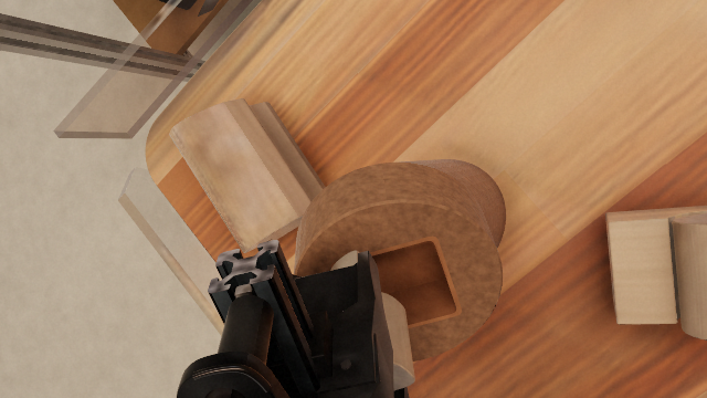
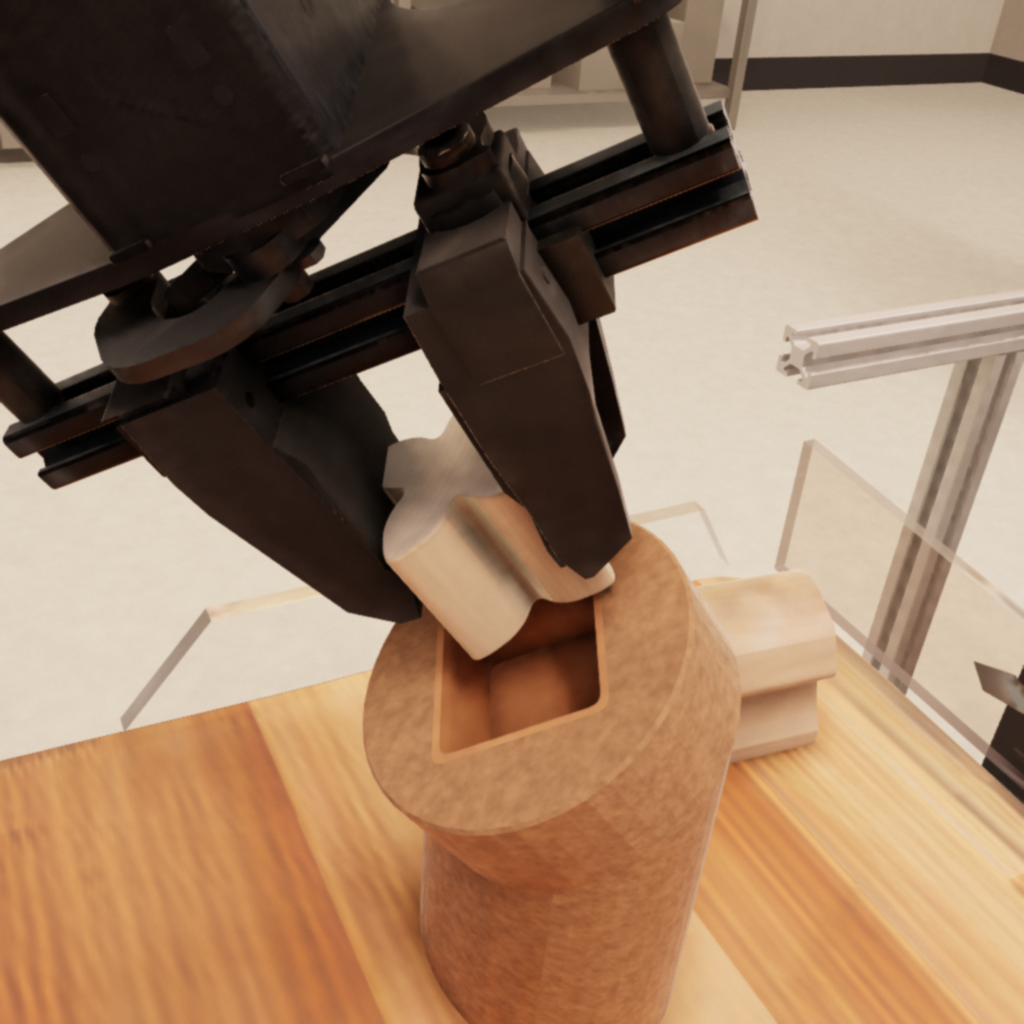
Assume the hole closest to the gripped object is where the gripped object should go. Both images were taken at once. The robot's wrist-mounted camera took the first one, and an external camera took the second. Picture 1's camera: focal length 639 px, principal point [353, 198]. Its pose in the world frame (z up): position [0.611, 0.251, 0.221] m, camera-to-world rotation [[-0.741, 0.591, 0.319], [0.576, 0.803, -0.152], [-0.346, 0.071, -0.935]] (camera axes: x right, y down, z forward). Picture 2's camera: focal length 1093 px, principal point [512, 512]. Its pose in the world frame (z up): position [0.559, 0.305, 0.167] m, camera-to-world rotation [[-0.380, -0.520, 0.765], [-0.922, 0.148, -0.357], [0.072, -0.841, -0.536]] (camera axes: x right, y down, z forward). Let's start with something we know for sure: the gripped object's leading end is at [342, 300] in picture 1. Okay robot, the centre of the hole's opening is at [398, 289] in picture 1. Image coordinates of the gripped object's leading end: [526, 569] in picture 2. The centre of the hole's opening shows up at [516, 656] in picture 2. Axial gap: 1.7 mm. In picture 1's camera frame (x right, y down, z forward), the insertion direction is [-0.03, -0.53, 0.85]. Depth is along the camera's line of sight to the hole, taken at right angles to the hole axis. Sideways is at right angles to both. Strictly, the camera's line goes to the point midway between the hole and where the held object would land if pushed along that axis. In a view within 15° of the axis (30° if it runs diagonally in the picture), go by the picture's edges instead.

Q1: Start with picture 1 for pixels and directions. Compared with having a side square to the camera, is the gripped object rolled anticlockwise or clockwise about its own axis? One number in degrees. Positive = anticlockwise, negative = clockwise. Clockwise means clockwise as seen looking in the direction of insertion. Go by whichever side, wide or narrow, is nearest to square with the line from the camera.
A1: 33

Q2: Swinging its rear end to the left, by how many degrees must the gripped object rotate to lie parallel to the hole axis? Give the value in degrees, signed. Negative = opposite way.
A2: 0

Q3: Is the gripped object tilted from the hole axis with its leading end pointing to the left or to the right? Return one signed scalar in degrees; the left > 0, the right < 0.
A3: 0

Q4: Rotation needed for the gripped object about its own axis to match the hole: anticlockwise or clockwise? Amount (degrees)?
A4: Clockwise, 14°

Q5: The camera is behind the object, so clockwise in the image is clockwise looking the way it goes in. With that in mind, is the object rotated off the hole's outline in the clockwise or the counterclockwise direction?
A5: It's rotated off in the counterclockwise direction.

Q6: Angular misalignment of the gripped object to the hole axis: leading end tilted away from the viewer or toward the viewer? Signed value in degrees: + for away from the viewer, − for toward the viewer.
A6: 1
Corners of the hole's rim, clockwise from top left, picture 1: [335, 266], [432, 237], [457, 312], [367, 337]
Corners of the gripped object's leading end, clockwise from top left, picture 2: [442, 559], [574, 482], [622, 581], [474, 665]
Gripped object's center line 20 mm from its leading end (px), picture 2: [462, 485]
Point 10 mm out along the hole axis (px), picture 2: [482, 618]
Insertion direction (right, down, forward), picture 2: [0.47, 0.61, 0.63]
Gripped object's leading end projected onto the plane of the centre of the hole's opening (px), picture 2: [531, 575]
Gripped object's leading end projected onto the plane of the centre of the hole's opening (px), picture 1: [342, 296]
